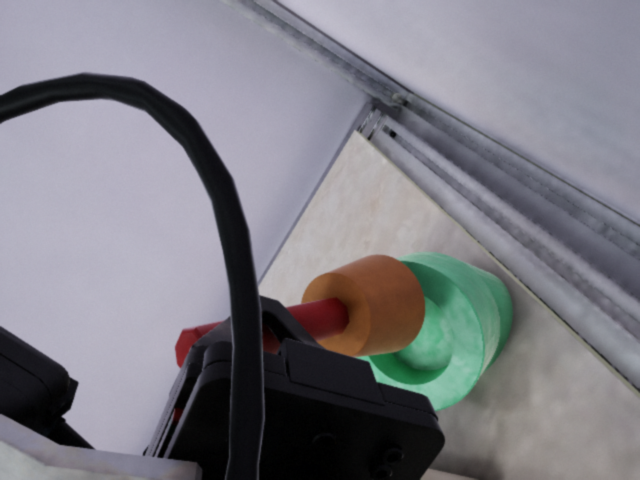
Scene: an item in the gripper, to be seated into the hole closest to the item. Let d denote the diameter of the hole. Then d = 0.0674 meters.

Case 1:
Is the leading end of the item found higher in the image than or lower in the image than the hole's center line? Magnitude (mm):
higher, 28.4 mm

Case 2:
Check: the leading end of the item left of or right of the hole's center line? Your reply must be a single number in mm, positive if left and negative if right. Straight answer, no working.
8.5

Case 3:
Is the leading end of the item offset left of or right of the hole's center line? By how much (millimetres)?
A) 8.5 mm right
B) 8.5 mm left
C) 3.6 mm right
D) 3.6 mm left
B

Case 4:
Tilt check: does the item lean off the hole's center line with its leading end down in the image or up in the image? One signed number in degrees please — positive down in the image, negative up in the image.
5

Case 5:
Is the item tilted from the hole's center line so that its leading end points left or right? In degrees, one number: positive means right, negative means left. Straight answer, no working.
5

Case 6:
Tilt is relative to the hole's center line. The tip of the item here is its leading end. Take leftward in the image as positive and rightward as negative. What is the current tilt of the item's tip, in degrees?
-5°
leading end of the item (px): [379, 303]
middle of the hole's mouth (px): [404, 337]
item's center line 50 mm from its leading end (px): [335, 315]
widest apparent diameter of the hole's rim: 101 px
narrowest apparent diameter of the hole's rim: 86 px
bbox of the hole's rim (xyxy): [361, 289, 453, 384]
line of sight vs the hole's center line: 28°
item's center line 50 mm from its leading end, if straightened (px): [341, 323]
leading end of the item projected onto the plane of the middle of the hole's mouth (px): [394, 295]
